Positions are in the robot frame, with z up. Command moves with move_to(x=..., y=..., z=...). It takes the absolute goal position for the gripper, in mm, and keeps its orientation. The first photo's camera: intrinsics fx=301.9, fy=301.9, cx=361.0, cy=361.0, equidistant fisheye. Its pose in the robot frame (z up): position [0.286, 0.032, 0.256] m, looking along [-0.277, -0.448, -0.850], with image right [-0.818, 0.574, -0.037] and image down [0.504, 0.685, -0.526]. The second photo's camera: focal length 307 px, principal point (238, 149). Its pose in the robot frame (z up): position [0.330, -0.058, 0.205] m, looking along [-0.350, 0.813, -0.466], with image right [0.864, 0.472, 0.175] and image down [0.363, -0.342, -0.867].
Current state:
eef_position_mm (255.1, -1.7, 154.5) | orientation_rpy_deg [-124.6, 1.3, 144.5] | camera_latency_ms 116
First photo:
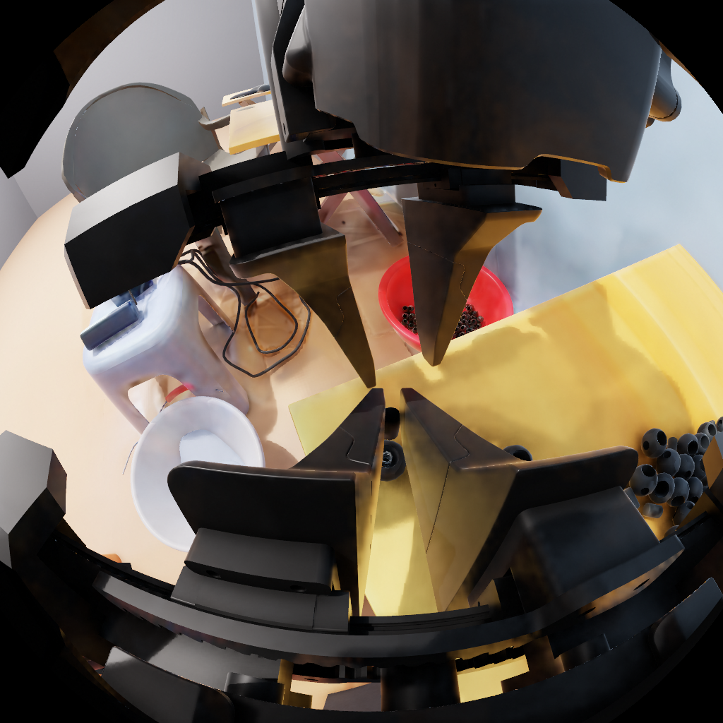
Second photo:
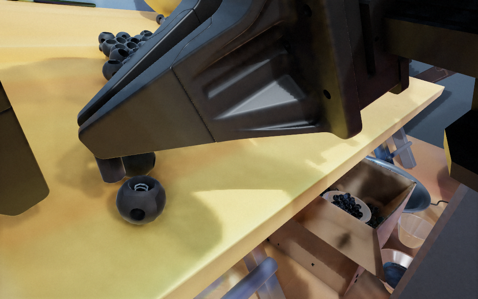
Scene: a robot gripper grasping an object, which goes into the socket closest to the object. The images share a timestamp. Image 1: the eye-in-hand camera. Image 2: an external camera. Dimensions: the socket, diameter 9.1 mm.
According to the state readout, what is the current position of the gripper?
(255.1, -1.7, 154.5)
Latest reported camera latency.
116 ms
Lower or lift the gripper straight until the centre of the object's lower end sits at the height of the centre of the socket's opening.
move_to(x=255.1, y=-1.7, z=151.2)
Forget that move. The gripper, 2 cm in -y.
move_to(x=255.1, y=-21.7, z=154.5)
